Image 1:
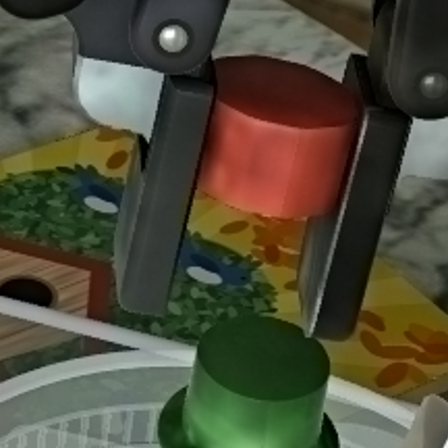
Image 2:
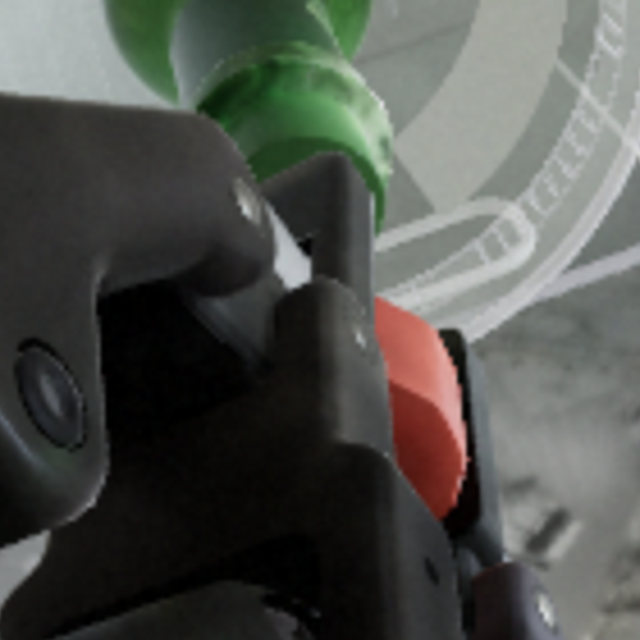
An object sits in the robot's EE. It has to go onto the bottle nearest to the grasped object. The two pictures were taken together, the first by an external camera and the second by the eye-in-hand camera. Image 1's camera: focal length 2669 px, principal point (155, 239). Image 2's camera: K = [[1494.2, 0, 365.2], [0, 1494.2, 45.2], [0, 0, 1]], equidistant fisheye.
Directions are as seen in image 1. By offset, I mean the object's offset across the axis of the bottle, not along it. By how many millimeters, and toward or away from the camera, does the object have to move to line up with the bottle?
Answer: 2.3 mm toward the camera.
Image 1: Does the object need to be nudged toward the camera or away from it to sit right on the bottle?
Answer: Toward it
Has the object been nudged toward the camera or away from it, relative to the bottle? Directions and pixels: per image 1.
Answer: Away from it
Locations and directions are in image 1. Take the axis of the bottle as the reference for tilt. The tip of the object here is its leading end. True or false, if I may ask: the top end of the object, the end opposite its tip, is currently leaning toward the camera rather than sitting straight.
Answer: False
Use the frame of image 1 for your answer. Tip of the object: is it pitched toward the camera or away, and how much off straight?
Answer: Toward, 9°
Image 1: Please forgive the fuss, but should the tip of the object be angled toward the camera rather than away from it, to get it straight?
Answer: No
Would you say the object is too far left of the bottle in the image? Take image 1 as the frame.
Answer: Yes
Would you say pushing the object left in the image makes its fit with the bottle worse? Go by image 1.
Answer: Yes
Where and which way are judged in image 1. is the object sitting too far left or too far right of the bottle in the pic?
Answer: too far left
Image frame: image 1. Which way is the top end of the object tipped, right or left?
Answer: It's tipped right.
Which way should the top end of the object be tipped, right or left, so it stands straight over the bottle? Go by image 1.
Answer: It should be tipped left.
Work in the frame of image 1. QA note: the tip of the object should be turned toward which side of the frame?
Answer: Right
